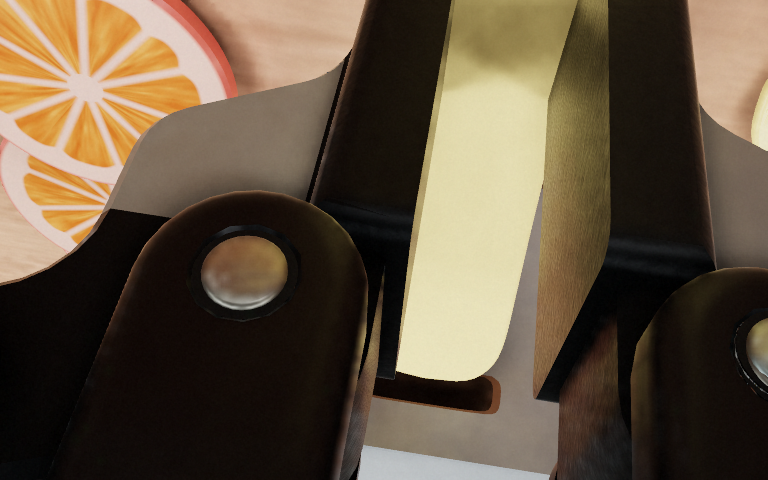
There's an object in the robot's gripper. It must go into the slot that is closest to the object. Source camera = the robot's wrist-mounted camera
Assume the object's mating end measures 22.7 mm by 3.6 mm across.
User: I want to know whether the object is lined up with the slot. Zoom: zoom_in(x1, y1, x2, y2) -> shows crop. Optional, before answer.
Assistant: zoom_in(170, 10, 620, 460)
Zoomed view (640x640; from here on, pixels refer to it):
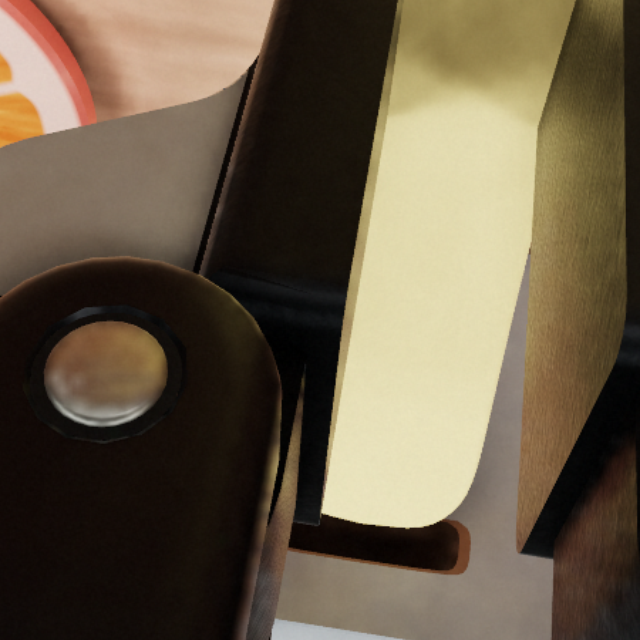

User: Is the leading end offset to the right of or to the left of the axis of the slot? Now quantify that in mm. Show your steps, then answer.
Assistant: Leading end at [365, 515], slot at [360, 533]
Gap along the axis ≈ 6.9 mm
Pushed straight in, it lands at [360, 534]
Its miss has a component of 0.6 px right
Scale that way ≈ 7.63 px/mm
Offset = 0.6 / 7.63 = 0.1 mm
=> right, 0.1 mm

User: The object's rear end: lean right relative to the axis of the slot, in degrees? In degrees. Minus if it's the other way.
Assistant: -1

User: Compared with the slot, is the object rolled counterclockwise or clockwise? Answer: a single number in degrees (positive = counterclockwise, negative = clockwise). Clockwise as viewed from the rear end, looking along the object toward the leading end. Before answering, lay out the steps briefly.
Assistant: Across its leading end, its midline runs from [312, 506] to [418, 523]
Matched to the slot, that would run from [312, 507] to [418, 523]
So it's rolled about 1° clockwise
=> -1

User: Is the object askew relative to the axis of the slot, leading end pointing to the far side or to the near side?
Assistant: near side

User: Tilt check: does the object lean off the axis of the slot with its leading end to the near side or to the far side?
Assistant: near side
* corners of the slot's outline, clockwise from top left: [267, 494], [460, 524], [456, 574], [258, 543]
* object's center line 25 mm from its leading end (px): [383, 414]
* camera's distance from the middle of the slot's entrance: 14.7 cm
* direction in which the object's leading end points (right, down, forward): [-0.03, 0.58, 0.82]
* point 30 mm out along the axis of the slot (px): [381, 436]
